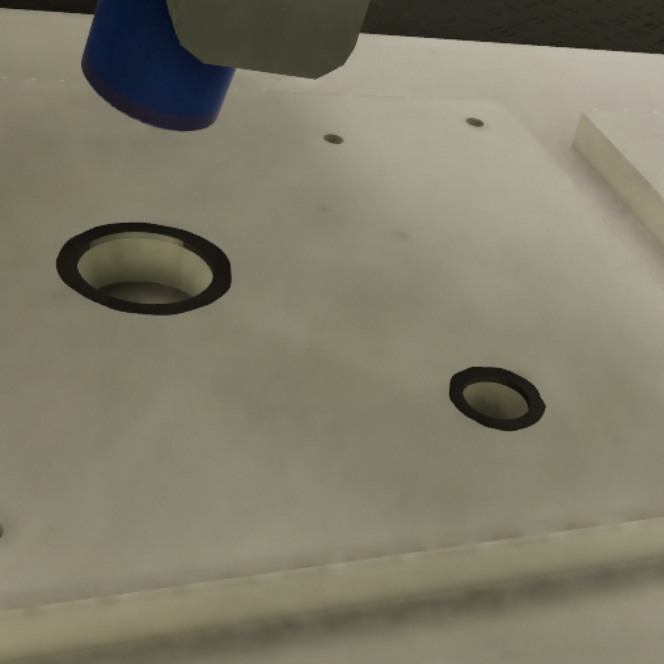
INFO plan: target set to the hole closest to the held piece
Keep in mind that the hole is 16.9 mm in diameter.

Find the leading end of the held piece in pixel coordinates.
x=150, y=90
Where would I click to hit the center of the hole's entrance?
x=146, y=266
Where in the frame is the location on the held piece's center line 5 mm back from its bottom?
x=163, y=53
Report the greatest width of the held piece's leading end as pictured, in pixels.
148
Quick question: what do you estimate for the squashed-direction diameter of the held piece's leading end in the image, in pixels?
68
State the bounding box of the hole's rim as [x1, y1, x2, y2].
[77, 231, 213, 304]
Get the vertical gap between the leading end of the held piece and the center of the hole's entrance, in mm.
24.1
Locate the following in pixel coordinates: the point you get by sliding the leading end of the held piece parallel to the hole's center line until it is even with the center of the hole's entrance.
x=145, y=266
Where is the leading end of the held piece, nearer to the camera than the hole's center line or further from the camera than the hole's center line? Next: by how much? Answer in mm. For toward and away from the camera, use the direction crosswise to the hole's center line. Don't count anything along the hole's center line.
0.0 mm
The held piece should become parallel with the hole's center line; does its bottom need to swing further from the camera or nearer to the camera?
nearer
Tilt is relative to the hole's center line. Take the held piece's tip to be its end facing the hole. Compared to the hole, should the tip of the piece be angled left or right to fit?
Right.
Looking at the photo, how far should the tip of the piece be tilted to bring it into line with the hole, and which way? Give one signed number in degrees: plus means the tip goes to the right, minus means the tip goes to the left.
14°
